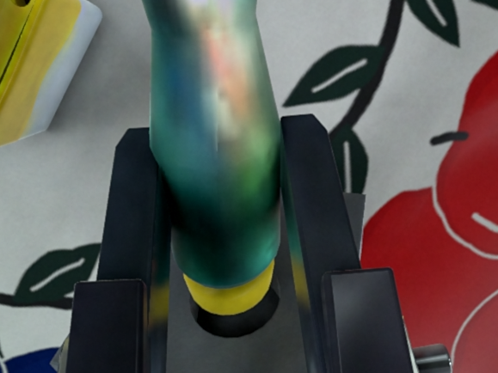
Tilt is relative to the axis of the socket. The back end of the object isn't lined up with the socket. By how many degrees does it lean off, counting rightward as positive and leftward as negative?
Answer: +2.7°
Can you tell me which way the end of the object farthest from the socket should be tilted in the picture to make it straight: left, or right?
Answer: Left
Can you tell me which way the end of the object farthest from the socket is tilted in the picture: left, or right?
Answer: Right
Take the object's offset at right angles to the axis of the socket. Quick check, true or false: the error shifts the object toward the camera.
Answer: True
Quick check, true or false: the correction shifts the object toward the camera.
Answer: False
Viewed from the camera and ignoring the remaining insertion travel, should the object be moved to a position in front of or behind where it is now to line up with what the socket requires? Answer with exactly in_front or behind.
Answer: behind
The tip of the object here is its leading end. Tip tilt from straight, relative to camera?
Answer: 3.8° toward the camera.
